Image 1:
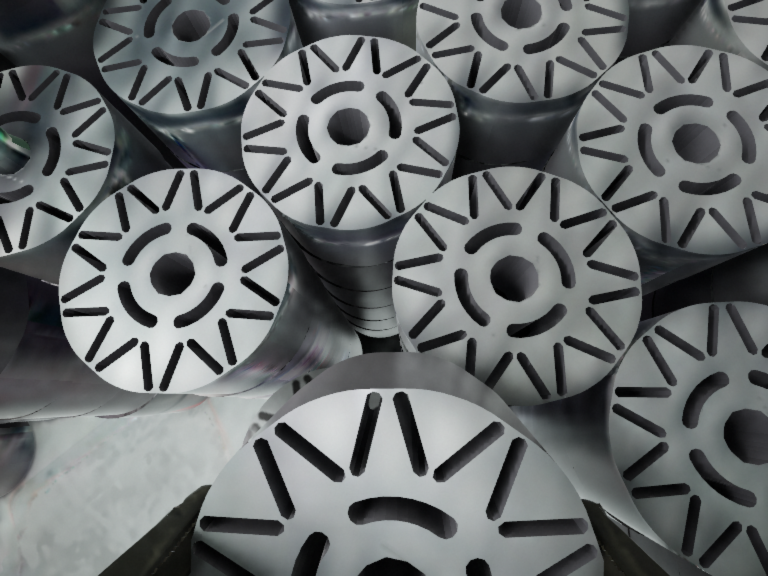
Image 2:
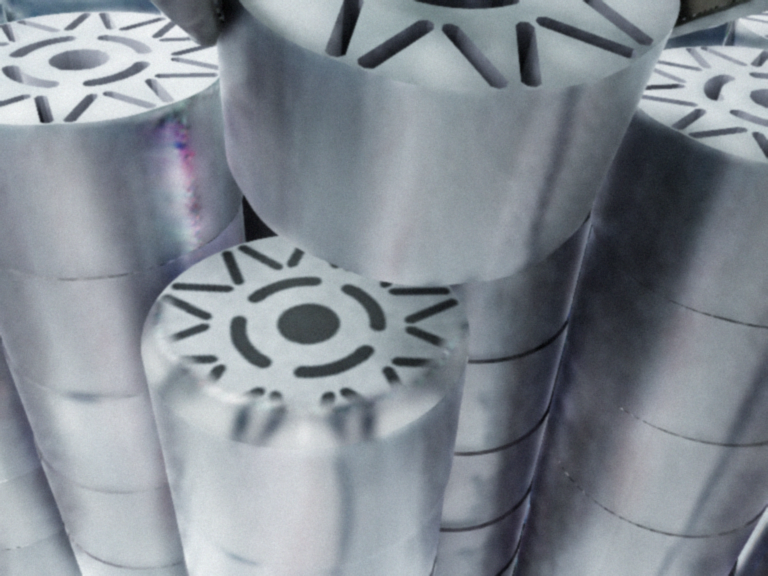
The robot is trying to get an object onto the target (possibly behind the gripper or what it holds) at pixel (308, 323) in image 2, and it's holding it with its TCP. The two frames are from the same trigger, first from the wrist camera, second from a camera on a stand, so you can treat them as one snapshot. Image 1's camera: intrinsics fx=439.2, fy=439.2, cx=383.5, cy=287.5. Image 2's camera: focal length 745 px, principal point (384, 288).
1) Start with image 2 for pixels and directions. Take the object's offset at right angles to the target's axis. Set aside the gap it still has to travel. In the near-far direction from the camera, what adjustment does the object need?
Move it nearer the camera.
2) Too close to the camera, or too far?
Too far.
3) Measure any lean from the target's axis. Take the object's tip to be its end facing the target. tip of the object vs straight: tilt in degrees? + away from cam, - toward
+14°
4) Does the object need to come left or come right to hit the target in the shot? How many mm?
Left, 22 mm
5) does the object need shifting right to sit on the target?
no
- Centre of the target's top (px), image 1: (337, 469)
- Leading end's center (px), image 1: (395, 490)
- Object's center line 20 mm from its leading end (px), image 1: (394, 532)
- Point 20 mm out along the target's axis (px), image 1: (327, 480)
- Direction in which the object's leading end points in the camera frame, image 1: [0.05, -0.01, 1.00]
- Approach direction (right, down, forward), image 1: [0.06, 0.24, 0.97]
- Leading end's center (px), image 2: (414, 141)
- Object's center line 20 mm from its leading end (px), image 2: (428, 56)
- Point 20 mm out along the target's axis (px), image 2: (306, 252)
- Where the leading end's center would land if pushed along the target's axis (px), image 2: (402, 307)
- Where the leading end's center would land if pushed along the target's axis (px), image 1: (399, 465)
